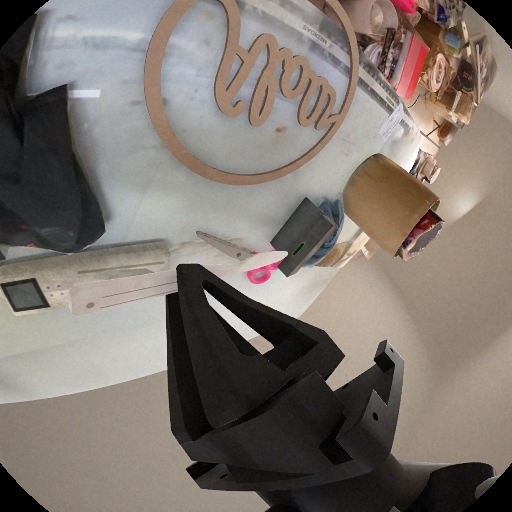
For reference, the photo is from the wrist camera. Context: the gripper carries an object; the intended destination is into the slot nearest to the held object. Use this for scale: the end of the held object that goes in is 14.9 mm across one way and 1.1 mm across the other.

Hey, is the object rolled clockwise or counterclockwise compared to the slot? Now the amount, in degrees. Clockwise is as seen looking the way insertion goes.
1.4 degrees counterclockwise
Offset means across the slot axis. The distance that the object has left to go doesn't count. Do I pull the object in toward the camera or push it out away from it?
Pull it in toward the camera, 10.0 mm.
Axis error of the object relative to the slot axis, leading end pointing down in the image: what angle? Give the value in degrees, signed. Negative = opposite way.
+0.7
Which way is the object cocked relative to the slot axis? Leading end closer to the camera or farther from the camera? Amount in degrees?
0.2 degrees farther
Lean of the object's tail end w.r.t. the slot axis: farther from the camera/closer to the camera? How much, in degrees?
0.2 degrees closer
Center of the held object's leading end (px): (286, 255)
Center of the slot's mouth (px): (298, 249)
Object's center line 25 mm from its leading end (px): (275, 257)
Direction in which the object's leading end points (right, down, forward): [0.52, -0.09, 0.85]
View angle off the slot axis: 21.1 degrees
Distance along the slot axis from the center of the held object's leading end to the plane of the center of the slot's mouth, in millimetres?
Hard to tell at this size: roughly 3 to 28 mm. A closer look would help.
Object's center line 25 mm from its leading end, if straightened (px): (275, 257)
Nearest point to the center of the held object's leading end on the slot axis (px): (294, 250)
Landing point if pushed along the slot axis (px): (290, 254)
